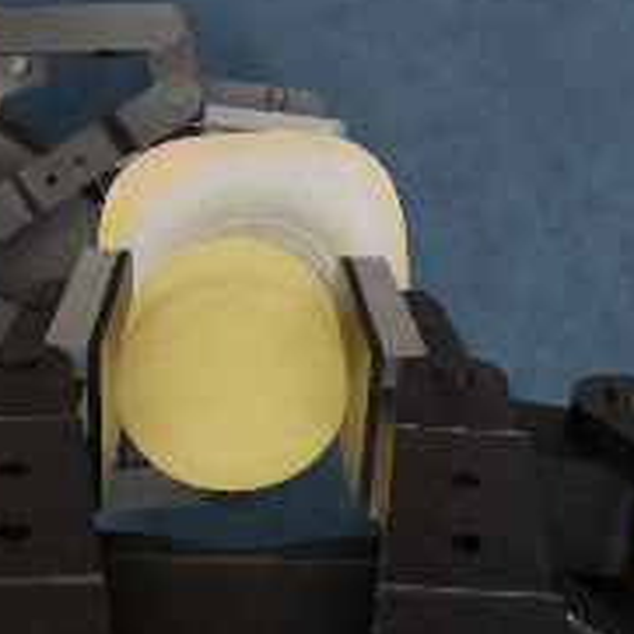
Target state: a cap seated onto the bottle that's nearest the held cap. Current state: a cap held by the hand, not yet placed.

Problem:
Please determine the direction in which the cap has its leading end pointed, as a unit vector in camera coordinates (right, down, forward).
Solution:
[0.00, -0.18, 0.98]
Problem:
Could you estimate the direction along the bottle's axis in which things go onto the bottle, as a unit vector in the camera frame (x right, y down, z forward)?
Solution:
[0.01, 0.05, 1.00]
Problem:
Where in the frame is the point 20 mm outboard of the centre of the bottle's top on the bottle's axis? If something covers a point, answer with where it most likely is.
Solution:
(260,352)
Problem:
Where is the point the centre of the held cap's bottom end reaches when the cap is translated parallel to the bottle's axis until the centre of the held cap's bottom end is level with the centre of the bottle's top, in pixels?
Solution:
(232,329)
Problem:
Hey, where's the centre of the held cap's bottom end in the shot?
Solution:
(231,338)
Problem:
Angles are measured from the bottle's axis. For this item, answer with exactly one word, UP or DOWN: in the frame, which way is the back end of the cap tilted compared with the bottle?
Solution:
DOWN
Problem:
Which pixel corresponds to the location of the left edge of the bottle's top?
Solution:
(171,327)
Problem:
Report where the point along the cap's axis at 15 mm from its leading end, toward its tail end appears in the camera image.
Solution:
(231,383)
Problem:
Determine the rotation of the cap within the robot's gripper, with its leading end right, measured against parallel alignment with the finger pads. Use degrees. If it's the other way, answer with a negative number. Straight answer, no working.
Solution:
0
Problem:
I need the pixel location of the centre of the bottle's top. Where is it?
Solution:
(258,327)
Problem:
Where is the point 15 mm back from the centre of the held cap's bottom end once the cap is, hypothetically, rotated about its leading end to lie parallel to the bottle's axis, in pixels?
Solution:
(231,358)
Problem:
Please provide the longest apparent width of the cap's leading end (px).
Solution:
214 px
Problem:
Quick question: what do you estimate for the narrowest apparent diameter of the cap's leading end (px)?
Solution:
194 px
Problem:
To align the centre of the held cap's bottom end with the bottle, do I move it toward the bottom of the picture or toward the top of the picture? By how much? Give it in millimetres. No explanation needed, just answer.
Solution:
Up, 0.4 mm
